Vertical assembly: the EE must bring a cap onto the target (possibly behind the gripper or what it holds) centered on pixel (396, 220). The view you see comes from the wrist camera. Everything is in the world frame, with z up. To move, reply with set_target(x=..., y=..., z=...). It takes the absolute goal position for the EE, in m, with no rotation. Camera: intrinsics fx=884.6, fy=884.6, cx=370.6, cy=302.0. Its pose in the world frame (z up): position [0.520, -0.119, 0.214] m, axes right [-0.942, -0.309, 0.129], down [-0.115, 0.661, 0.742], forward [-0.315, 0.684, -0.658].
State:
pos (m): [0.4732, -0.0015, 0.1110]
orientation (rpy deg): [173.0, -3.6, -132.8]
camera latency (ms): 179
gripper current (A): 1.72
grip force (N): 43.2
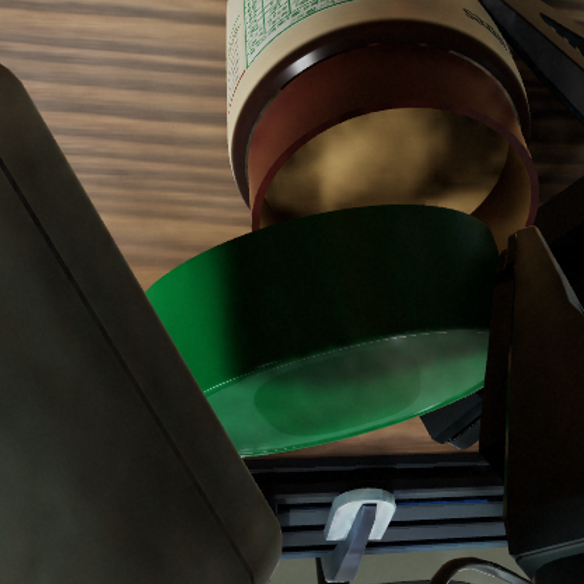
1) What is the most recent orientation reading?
[173.0, -3.6, -132.8]
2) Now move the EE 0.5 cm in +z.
set_target(x=0.4732, y=-0.0015, z=0.1160)
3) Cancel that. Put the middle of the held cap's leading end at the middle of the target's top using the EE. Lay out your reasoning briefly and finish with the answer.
Now at [0.4732, -0.0015, 0.1110]
Move by [-0.0186, -0.0018, -0.0221]
x: 0.4732 - 0.0186 = 0.4546
y: -0.0015 - 0.0018 = -0.0033
z: 0.1110 - 0.0221 = 0.0889
Answer: set_target(x=0.4546, y=-0.0033, z=0.0889)
